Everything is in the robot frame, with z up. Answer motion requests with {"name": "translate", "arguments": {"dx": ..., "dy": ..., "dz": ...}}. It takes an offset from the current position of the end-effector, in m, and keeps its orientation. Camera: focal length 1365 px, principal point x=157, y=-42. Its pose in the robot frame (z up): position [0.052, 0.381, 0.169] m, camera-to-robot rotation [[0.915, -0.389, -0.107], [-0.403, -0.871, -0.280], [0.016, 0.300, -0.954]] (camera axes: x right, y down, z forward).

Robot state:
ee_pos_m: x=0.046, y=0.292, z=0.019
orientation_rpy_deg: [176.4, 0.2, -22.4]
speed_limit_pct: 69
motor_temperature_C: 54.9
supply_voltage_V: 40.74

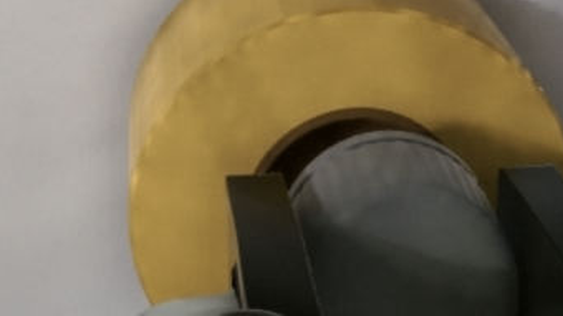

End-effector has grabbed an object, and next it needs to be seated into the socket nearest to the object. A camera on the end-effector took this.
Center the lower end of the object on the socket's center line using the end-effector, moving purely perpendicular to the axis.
{"name": "translate", "arguments": {"dx": -0.003, "dy": -0.004, "dz": 0.000}}
